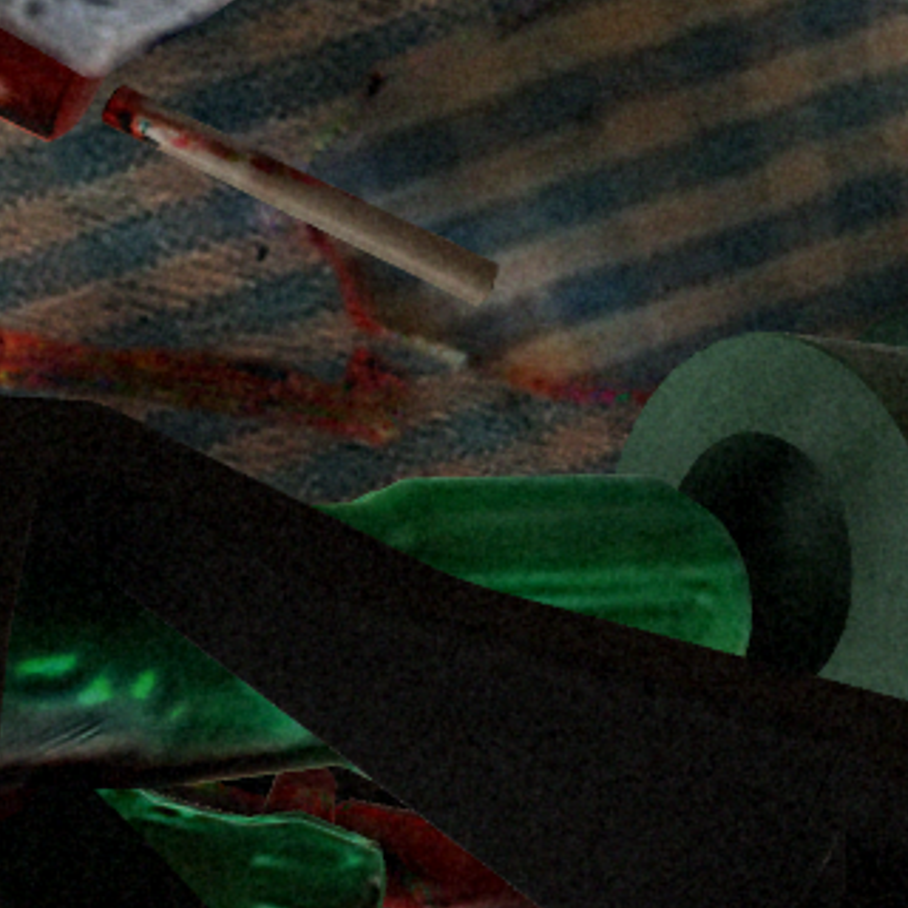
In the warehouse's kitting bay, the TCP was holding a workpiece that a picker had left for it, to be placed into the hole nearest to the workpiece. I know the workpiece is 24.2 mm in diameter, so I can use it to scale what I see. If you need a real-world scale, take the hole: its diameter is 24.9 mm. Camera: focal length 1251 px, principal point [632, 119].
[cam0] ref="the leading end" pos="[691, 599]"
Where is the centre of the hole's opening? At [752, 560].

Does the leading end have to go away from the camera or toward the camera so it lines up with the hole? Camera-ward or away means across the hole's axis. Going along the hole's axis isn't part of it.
Toward
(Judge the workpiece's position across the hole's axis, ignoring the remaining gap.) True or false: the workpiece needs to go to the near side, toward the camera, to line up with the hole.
True
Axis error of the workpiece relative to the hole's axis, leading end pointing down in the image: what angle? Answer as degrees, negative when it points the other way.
0
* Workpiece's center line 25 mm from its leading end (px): [486, 618]
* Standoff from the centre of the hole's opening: 4.4 mm
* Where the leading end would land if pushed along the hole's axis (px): [721, 596]
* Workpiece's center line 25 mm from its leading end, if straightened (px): [486, 617]
